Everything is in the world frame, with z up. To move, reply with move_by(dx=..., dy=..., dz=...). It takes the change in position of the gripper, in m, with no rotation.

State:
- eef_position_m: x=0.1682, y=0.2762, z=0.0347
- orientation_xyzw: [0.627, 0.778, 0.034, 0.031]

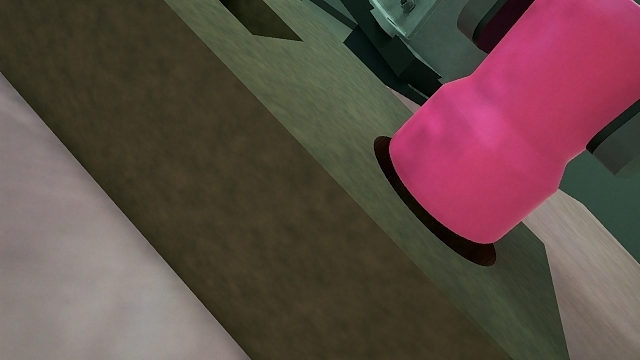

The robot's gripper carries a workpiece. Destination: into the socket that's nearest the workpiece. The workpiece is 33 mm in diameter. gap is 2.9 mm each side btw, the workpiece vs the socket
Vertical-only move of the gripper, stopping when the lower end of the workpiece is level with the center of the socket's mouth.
move_by(dx=0.0000, dy=0.0000, dz=-0.0017)
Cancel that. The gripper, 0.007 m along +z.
move_by(dx=0.0000, dy=0.0000, dz=0.0070)
